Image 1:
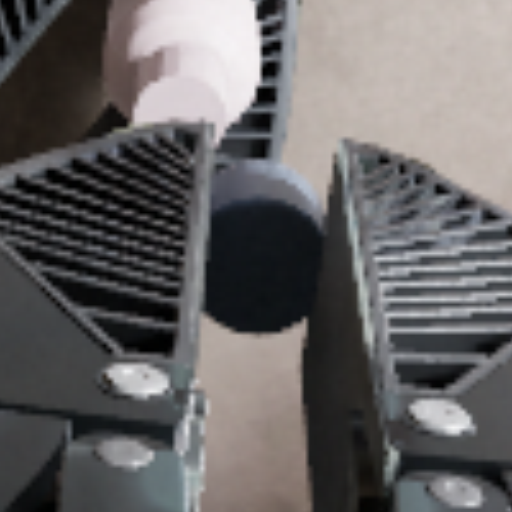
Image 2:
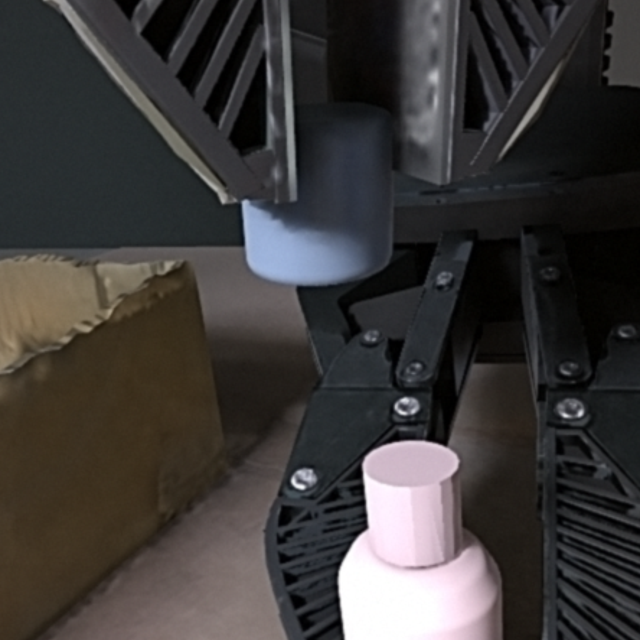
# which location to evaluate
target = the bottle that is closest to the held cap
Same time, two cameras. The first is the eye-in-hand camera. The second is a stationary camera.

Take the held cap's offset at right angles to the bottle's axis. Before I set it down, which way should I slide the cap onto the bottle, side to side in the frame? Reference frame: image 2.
Right

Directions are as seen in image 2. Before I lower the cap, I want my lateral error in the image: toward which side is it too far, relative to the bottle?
The left.

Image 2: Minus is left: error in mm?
-8.3 mm

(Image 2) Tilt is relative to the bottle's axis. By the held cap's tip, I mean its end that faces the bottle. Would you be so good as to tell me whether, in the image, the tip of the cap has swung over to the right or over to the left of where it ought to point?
It has swung 4° over to the left.

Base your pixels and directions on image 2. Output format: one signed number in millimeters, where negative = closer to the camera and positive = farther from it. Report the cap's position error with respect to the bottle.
-2.8

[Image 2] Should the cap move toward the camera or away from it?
away

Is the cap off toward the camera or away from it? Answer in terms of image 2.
toward

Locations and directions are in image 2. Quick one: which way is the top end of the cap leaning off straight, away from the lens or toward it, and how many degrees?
Toward the lens, 6°

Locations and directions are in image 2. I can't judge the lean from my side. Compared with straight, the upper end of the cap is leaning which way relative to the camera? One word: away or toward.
toward

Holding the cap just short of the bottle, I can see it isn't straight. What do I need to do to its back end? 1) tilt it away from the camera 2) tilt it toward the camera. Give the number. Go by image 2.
1
